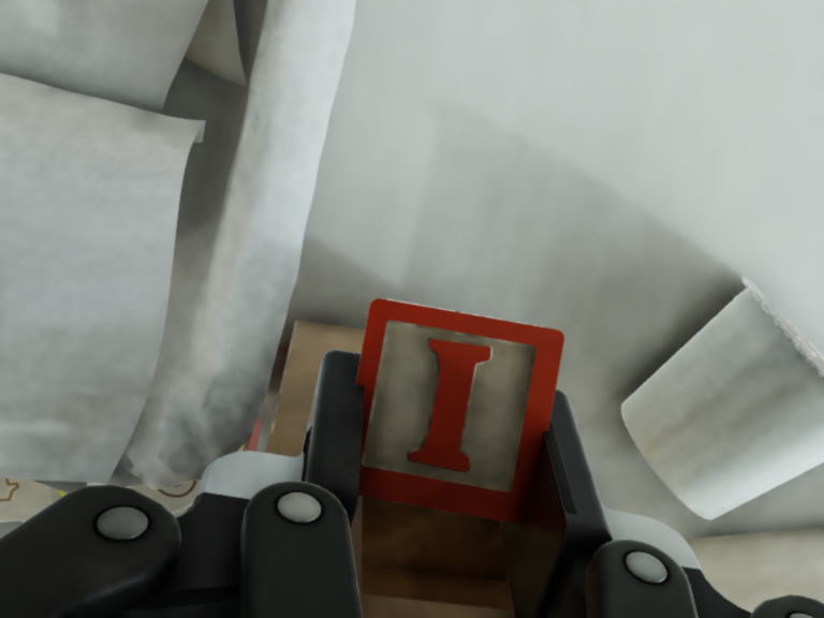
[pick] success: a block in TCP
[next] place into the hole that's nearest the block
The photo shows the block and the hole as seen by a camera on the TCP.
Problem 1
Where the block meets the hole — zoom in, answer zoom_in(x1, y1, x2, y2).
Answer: zoom_in(230, 128, 720, 618)
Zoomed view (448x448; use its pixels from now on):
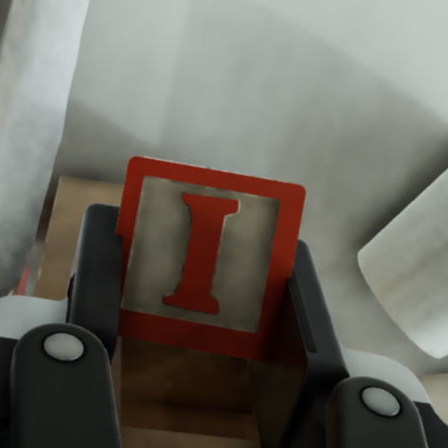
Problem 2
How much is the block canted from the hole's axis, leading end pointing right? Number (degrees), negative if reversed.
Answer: +2
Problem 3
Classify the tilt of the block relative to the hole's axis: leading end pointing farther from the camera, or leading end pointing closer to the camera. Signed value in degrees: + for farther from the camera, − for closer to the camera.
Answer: -18
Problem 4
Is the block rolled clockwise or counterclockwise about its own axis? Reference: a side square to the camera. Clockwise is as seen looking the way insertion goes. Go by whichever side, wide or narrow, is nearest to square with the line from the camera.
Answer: Counterclockwise
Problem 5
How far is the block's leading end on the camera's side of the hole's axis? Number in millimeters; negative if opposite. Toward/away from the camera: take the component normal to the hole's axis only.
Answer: -4.4
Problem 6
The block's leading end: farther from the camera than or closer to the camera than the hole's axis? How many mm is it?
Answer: 4.4 mm farther
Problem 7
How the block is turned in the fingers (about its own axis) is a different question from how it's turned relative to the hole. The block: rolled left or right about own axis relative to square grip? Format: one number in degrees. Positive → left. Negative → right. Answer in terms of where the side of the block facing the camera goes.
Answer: +7
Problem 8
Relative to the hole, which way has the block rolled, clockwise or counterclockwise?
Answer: Clockwise
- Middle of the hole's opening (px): (203, 378)
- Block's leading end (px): (185, 328)
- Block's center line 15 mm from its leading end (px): (199, 247)
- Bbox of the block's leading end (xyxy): [97, 299, 275, 364]
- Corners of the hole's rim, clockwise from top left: (121, 323), (270, 341), (303, 446), (120, 425)
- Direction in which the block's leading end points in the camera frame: [-0.17, 0.98, 0.01]
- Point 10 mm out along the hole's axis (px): (214, 330)
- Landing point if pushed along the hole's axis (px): (178, 359)
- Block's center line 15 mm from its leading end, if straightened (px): (200, 254)
